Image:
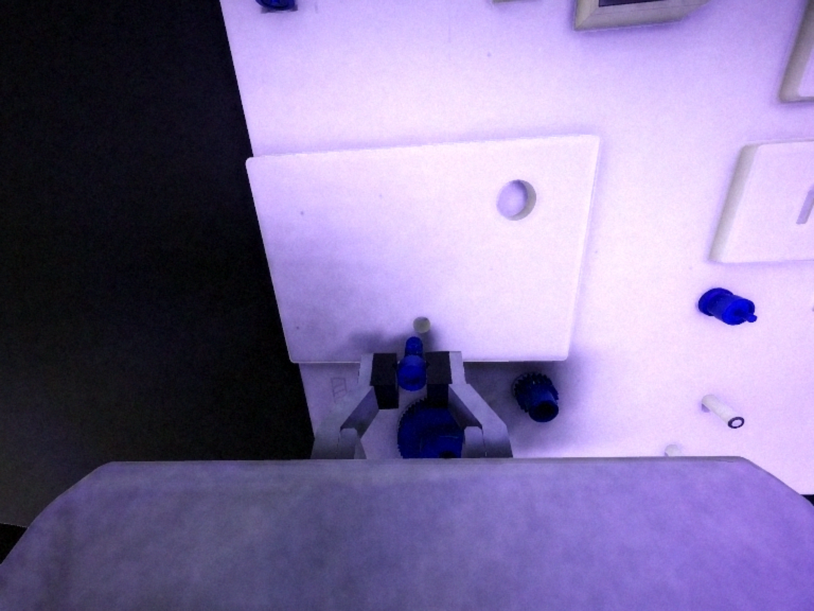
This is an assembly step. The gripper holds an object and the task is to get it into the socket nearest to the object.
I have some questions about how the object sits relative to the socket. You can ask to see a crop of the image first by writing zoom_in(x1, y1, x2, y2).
zoom_in(360, 310, 470, 420)
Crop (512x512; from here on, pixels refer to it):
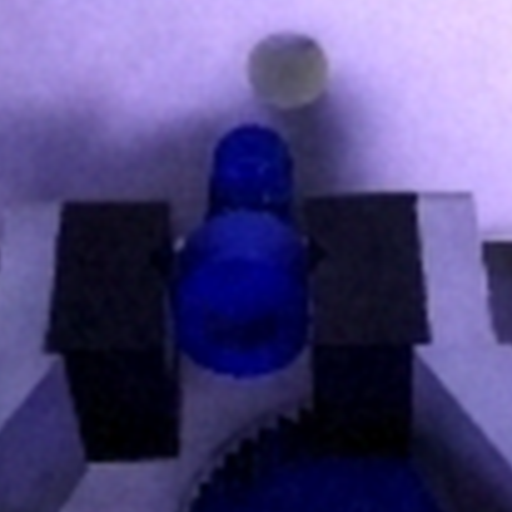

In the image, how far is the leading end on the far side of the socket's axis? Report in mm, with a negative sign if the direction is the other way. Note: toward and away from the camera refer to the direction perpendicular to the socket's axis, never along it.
5

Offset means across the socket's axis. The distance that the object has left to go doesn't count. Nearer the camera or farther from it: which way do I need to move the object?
Nearer the camera.

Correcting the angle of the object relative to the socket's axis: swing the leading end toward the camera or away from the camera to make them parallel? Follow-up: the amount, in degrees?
0 degrees
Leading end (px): [253, 159]
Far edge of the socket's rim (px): [284, 106]
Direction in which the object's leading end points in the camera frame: [0.05, -0.39, 0.92]
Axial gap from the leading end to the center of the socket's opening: 11 mm
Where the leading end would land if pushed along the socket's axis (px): [258, 108]
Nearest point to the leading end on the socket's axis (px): [284, 118]
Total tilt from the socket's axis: 1 degree
